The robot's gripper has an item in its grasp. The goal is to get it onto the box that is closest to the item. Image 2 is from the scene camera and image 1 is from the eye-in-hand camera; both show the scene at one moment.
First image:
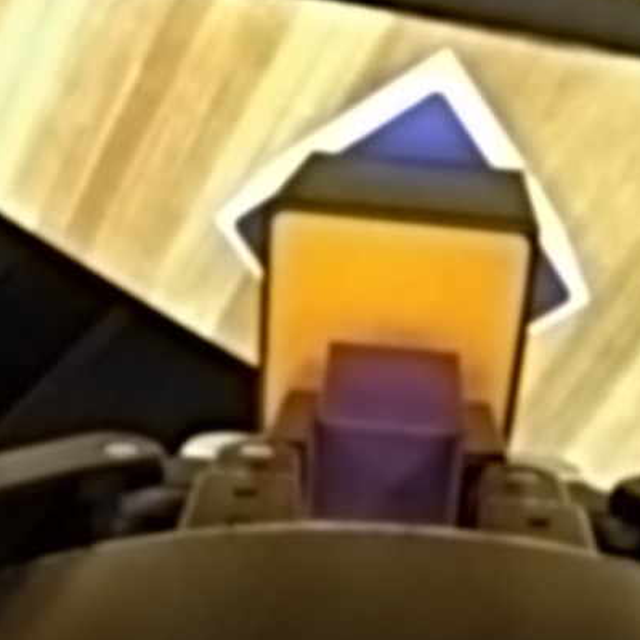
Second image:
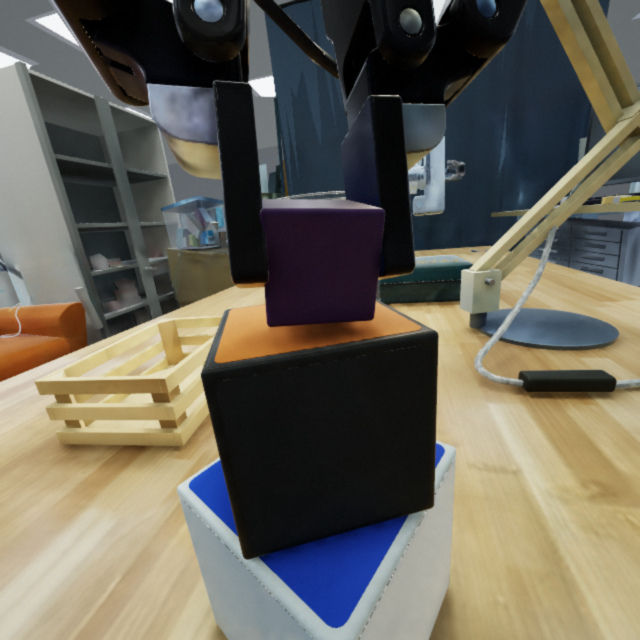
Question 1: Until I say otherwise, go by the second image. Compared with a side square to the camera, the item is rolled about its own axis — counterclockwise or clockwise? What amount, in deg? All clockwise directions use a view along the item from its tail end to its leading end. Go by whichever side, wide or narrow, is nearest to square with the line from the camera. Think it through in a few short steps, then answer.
Across its leading end, its midline runs from (265, 306) to (359, 301)
Square to the camera, that would run from (266, 303) to (360, 304)
So it's rolled about 10° counterclockwise
Final answer: counterclockwise, 10 degrees
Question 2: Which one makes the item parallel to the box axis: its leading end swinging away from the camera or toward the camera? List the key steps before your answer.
If it were straight, the item would be seen about 76° from end-on
It's seen about 67° from end-on
Its tail end leans 76 - 67 = 9° toward the camera, so its leading end points away from the camera
Final answer: toward
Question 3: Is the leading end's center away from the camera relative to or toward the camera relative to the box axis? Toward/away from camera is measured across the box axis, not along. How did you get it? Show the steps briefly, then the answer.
The second image: leading end at (313, 304), box at (307, 317)
The first image: leading end at (388, 397), box at (390, 342)
Let g be the gap along the axis, d the offset away from the second image's camera, and s the offset to the right in the second image
s ≈ 2.1 mm
In the second image it looks 3.2 mm out along the axis: 0.96 g + 0.28 d = 3.2
In the first image it looks 10.5 mm out along the axis: 0.4 g - 0.92 d + 0.04 s = 10.5
Solving: g = 5.9 mm, d = -8.8 mm
Final answer: toward
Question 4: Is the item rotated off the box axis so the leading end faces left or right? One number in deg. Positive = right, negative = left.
-6
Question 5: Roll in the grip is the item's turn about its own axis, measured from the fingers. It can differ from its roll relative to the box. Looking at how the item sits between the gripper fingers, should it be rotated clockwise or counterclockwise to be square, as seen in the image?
Counterclockwise
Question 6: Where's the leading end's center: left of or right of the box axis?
right
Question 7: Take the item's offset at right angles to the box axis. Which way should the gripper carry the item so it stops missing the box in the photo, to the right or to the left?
It should carry it to the left.
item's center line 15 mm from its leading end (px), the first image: (386, 445)
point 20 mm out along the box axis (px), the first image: (381, 386)
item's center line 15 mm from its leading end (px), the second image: (314, 247)
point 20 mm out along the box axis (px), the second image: (300, 249)
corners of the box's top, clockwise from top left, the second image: (223, 308), (362, 289), (441, 330), (198, 371)
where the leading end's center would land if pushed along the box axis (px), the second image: (315, 325)
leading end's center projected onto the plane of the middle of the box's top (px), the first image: (390, 384)
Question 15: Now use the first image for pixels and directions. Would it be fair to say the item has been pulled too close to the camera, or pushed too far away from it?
pushed
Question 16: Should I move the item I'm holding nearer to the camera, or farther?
I should move it nearer.
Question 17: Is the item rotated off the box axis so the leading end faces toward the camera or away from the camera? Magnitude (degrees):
toward, 9 degrees
